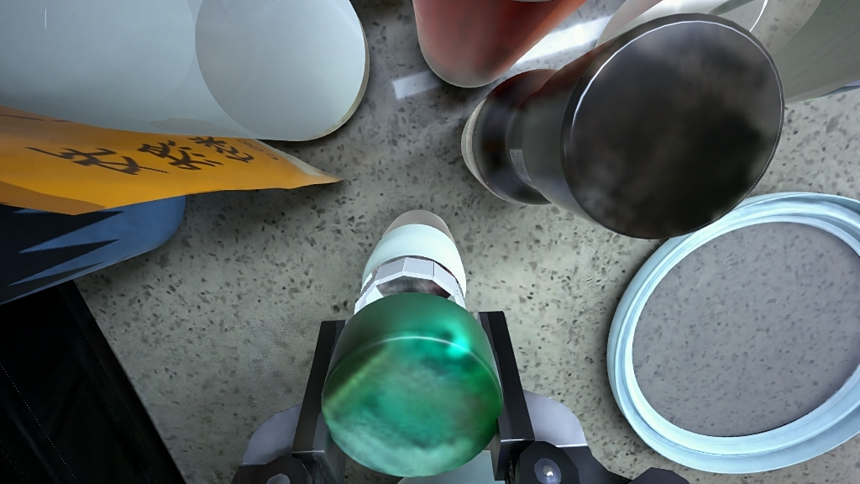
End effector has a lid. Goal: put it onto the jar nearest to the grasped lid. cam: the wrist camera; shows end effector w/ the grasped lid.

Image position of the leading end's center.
(414, 361)

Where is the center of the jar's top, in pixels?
(409, 326)

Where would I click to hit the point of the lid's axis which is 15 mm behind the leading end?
(413, 405)

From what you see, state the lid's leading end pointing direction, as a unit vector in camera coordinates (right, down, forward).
[-0.02, -0.36, 0.93]

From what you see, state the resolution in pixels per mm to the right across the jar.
3.2

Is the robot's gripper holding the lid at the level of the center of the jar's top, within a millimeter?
no

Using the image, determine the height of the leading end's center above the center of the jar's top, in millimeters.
17.3 mm

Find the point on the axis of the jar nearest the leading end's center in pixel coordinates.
(406, 357)

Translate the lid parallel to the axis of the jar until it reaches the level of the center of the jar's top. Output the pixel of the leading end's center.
(416, 329)

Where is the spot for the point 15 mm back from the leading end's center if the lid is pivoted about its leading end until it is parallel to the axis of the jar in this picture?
(411, 399)

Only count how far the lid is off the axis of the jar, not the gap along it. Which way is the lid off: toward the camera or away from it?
Away from the camera, 0.9 mm.

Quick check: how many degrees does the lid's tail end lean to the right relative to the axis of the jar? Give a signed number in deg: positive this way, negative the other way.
2

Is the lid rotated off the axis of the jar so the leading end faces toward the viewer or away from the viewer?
toward

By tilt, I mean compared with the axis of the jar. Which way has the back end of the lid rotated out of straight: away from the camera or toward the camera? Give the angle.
Away from the camera, 6°
